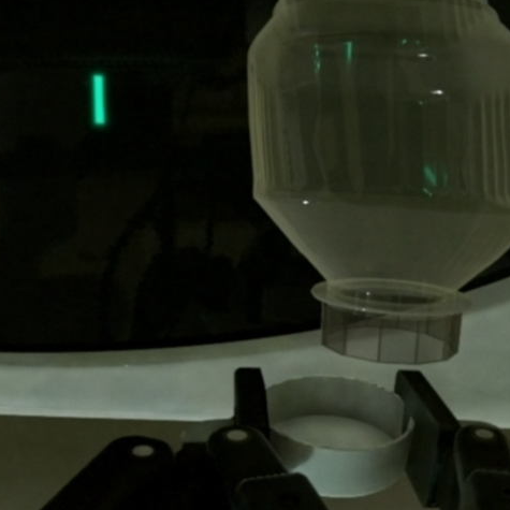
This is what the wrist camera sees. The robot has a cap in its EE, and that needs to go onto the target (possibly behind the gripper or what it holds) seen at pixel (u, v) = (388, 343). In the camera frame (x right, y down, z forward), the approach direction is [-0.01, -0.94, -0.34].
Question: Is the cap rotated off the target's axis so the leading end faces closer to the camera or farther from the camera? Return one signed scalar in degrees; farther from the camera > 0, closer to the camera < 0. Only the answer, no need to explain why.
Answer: -6
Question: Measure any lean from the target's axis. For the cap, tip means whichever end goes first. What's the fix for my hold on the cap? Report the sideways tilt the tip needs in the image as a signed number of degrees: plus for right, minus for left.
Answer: -3°
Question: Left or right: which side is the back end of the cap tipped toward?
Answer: Left
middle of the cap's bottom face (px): (336, 408)
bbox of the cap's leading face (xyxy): [257, 374, 414, 450]
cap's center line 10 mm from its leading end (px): (332, 442)
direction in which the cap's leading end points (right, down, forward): [0.01, -0.89, -0.45]
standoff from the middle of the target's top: 17 mm
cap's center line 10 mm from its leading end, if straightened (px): (333, 444)
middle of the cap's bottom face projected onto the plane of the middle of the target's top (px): (340, 342)
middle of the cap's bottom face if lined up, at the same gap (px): (383, 408)
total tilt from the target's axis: 6°
